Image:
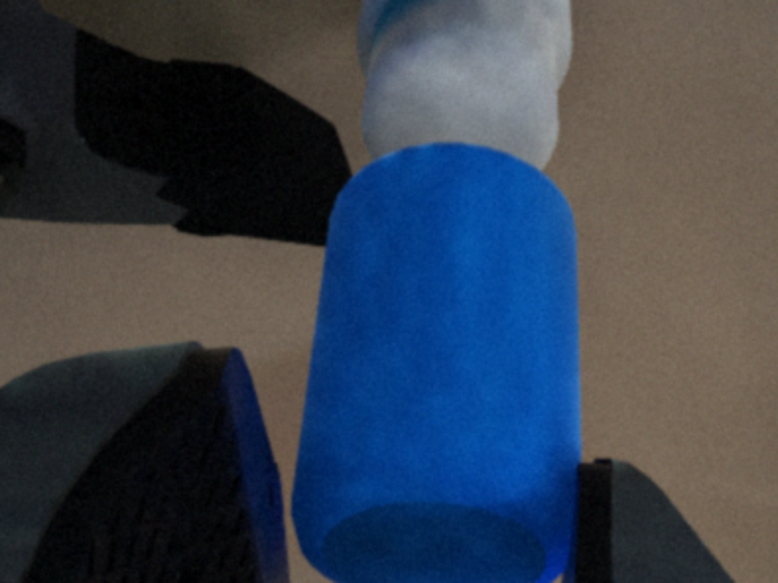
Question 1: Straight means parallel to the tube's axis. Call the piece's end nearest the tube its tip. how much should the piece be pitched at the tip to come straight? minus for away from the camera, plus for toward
-6°

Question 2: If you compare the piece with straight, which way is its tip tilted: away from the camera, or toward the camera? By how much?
Toward the camera, 6 degrees

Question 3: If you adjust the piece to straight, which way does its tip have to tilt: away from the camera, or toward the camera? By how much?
Away from the camera, 6 degrees
